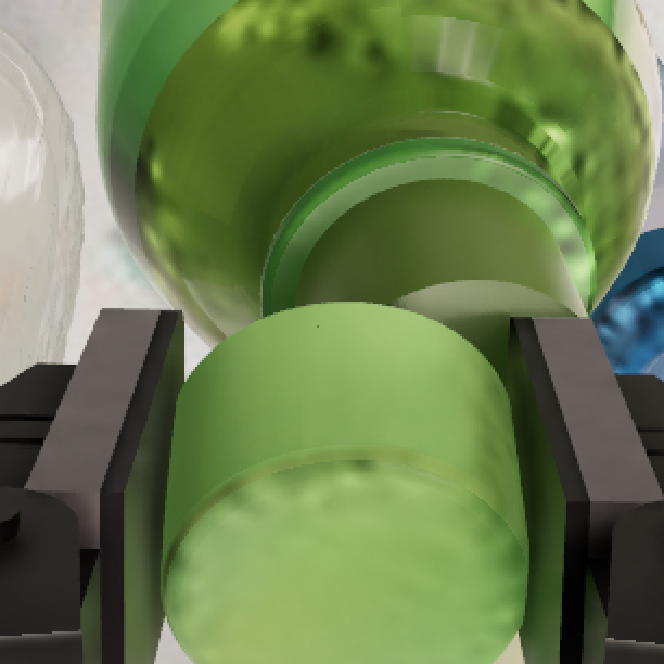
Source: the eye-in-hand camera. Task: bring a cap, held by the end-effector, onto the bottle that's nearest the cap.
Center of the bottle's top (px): (462,408)
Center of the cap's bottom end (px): (342,436)
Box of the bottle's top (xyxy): [312, 280, 609, 528]
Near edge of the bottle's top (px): (436,284)
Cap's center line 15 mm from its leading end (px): (346,571)
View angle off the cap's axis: 43 deg
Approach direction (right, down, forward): [-0.13, -0.39, 0.91]
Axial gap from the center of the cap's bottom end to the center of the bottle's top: 1.8 mm
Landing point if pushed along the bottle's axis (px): (339,423)
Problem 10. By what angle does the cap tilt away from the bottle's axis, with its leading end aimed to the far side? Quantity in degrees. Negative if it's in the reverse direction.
-4
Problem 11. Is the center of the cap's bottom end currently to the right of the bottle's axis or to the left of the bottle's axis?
Left
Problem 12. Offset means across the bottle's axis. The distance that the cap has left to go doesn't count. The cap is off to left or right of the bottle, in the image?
Left
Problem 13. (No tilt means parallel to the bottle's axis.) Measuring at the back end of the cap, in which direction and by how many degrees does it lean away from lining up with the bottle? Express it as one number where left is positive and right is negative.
+6°
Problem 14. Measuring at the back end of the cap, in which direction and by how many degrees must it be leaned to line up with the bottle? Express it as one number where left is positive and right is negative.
-6°
